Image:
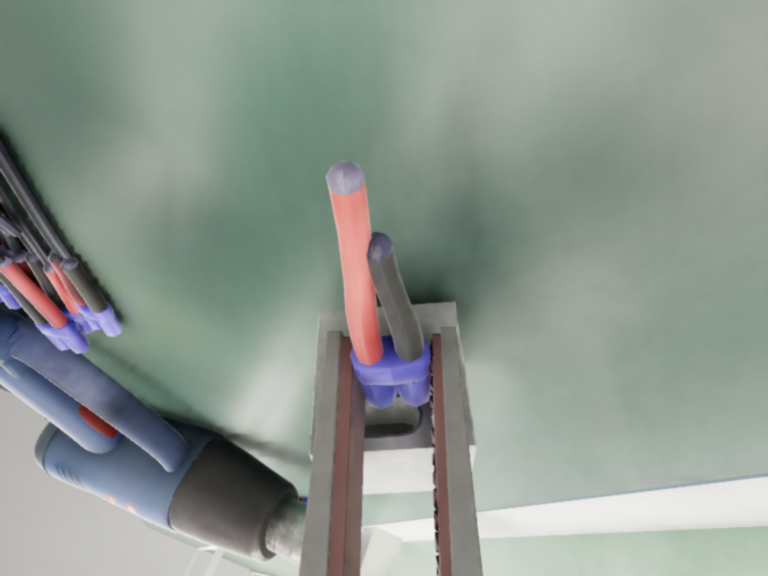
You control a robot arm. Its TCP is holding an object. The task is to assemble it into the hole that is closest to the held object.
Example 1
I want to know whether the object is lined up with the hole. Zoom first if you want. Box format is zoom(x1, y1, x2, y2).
zoom(200, 180, 510, 490)
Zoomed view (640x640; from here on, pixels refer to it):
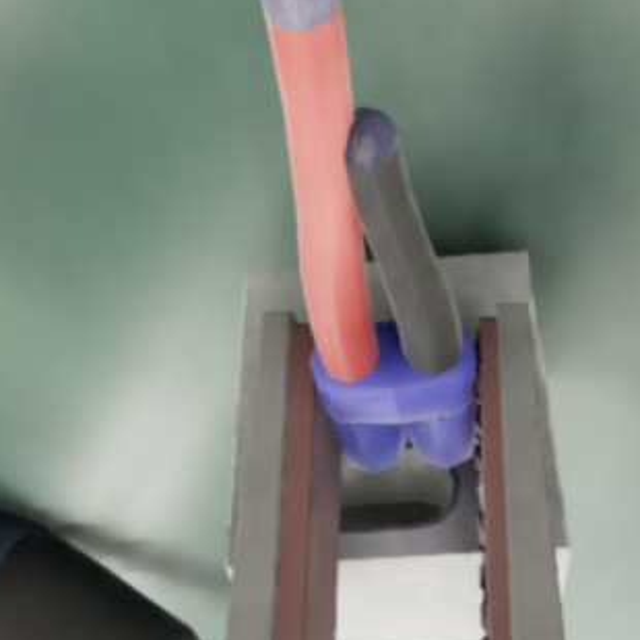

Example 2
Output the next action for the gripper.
Swing the object's rear end 3 degrees away from the camera, pivoting on its leading end. Move the object 5.2 mm left and 4.9 mm toward the camera. Then guide it straight in.

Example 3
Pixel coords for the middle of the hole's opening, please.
(376, 487)

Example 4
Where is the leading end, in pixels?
(409, 441)

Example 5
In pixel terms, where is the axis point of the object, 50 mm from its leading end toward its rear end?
(364, 217)

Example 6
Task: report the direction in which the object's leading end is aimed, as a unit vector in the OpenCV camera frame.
[0.10, 0.57, 0.81]

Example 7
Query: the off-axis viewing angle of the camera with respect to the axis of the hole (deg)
24 degrees

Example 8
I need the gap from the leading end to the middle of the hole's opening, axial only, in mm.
1.3 mm

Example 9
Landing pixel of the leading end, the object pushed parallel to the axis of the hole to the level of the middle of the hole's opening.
(409, 445)

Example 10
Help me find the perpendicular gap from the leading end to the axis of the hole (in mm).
7.1 mm
